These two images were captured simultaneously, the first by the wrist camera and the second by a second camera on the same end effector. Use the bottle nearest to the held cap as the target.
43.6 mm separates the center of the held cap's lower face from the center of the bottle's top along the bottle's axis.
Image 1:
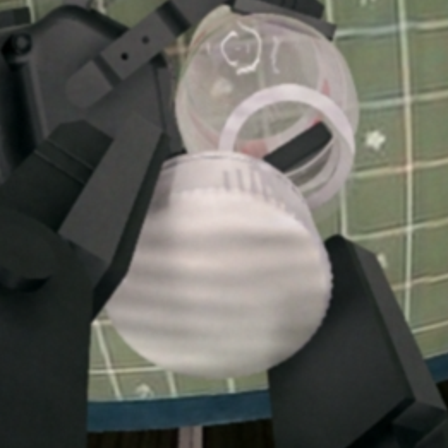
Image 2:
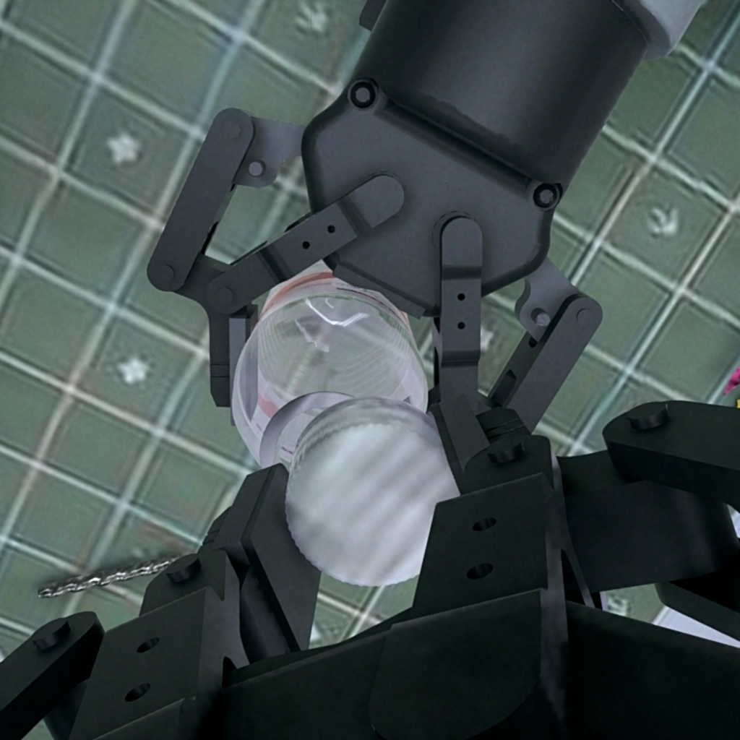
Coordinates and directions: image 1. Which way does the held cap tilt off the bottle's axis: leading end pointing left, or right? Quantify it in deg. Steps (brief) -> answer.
Leading end at (215, 242)
10 mm back along its center line: (216, 275)
If it were straight, that would be at (216, 275)
The difference has a component of 0.1 px left
At about 7.05 px/mm, that's 0.1 / 7.05 = 0.0 mm
Its tail end leans asin(0.0 / 10) = 0° that way
Answer: 0 degrees
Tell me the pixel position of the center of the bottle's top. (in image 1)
(287, 153)
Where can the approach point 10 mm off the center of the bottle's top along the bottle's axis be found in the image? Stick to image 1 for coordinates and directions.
(294, 167)
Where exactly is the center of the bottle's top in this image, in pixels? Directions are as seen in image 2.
(326, 456)
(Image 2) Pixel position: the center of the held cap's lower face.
(371, 472)
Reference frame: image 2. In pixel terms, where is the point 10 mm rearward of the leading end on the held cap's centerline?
(373, 495)
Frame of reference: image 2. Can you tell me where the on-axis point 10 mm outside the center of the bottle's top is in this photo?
(325, 472)
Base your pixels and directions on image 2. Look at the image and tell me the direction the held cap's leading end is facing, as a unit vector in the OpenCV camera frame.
[-0.03, -0.28, 0.96]
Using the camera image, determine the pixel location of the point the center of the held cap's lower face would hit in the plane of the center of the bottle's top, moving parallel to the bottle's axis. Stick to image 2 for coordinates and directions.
(366, 399)
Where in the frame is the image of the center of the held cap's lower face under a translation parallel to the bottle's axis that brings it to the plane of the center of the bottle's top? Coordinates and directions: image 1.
(212, 156)
